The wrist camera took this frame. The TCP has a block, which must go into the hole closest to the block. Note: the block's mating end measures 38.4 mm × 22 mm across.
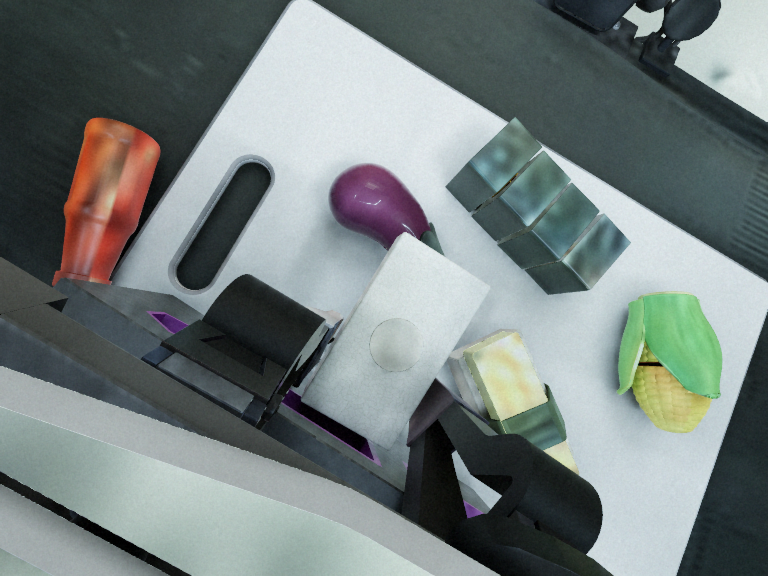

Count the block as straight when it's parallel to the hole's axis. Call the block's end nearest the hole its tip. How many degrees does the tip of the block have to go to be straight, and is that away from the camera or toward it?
10°, toward the camera

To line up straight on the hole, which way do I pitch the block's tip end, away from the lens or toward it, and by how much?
Toward the lens, 10°

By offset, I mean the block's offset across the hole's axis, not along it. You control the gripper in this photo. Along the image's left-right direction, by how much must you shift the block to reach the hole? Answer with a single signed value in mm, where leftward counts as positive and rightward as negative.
+5.3 mm

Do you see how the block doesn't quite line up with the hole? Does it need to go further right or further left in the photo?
It needs to go further left.
